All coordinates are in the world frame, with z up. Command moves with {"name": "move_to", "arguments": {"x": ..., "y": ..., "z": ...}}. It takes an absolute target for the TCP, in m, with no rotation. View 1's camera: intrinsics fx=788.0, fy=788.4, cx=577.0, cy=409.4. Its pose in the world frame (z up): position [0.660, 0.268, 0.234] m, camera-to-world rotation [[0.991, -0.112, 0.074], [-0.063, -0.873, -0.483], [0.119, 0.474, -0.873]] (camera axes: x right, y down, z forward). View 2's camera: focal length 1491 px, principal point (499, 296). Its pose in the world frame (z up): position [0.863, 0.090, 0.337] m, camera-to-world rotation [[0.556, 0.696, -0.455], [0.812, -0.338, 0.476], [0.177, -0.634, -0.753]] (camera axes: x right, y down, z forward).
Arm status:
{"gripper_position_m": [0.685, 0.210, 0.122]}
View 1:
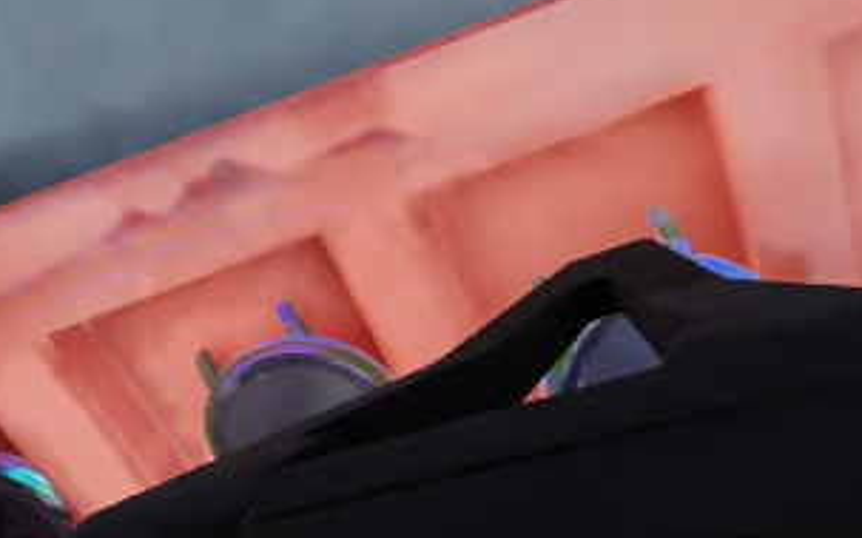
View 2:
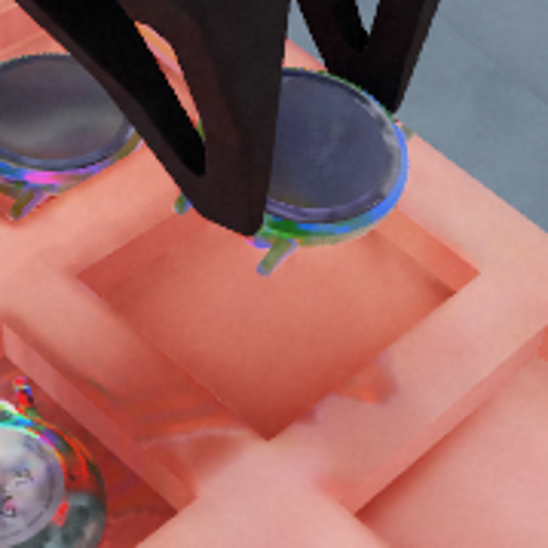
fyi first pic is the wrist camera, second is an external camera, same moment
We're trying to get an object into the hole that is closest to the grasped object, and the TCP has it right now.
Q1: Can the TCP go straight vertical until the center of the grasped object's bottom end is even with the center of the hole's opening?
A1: {"name": "move_to", "arguments": {"x": 0.685, "y": 0.210, "z": 0.090}}
